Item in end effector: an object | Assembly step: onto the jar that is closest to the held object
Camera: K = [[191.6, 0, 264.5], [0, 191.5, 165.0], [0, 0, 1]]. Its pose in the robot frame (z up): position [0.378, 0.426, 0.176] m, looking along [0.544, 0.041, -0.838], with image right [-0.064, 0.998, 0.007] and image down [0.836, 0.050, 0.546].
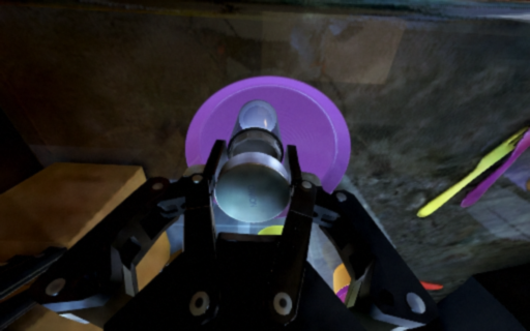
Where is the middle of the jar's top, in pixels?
x=254, y=161
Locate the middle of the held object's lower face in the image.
x=253, y=183
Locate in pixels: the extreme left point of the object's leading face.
x=218, y=180
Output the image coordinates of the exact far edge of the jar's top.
x=253, y=181
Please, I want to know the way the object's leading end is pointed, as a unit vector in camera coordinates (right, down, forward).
[-0.01, -0.50, 0.87]
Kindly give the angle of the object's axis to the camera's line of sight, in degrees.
35°
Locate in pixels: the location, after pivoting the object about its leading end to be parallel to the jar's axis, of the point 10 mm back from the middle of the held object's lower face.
x=252, y=193
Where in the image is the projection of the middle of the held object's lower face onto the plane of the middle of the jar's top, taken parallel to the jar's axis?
x=254, y=163
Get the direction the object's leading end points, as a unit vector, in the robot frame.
[0.05, 0.00, -1.00]
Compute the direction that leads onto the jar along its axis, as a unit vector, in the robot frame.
[0.00, 0.00, -1.00]
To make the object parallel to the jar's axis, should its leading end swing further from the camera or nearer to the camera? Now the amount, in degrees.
Nearer, 3°
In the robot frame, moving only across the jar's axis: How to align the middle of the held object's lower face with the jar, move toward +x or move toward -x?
-x
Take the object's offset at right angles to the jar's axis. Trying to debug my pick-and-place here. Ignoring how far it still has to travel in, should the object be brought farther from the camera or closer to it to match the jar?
Closer
